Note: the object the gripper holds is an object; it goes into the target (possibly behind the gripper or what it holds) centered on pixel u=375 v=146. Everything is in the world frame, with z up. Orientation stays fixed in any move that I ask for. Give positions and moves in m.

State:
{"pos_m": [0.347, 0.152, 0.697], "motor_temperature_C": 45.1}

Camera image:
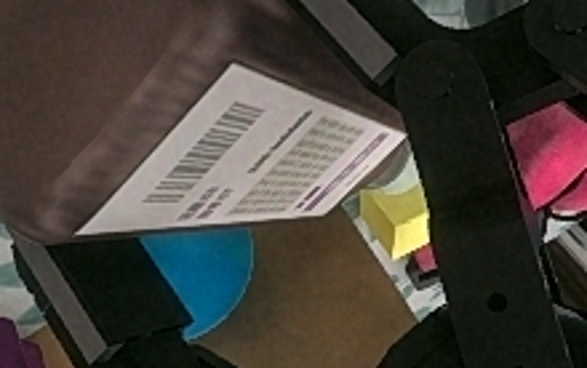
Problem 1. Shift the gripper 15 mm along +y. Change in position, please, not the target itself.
[0.000, 0.015, 0.000]
